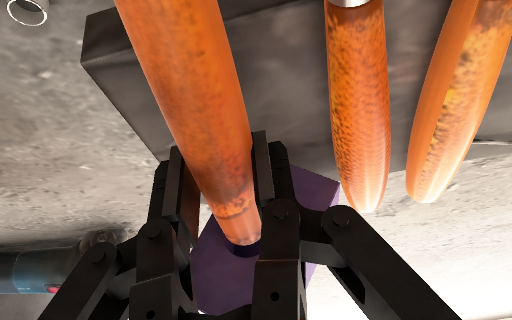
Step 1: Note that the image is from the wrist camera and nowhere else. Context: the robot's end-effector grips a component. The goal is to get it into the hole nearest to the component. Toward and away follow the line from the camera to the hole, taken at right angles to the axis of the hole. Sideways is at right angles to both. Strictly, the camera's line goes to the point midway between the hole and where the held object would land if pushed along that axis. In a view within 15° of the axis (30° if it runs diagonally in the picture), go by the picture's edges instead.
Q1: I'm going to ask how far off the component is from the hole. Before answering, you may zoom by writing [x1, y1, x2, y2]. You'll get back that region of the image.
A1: [160, 100, 350, 290]
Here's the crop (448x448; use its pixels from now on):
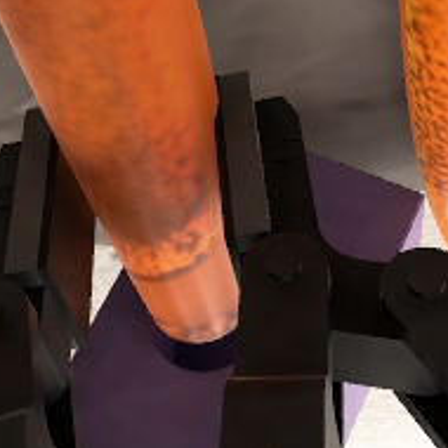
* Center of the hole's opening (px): (205, 309)
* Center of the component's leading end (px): (201, 298)
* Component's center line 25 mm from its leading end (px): (181, 238)
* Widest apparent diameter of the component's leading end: 103 px
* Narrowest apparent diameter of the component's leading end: 89 px
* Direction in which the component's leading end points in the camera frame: [0.15, 0.60, 0.78]
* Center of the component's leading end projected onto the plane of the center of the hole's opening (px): (203, 300)
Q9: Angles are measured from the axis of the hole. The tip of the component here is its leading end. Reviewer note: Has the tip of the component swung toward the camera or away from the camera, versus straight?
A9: The tip has swung 9.0° toward the camera.
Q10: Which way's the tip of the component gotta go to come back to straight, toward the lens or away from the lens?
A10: Away
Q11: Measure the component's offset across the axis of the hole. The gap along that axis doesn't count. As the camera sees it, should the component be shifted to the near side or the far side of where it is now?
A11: the near side
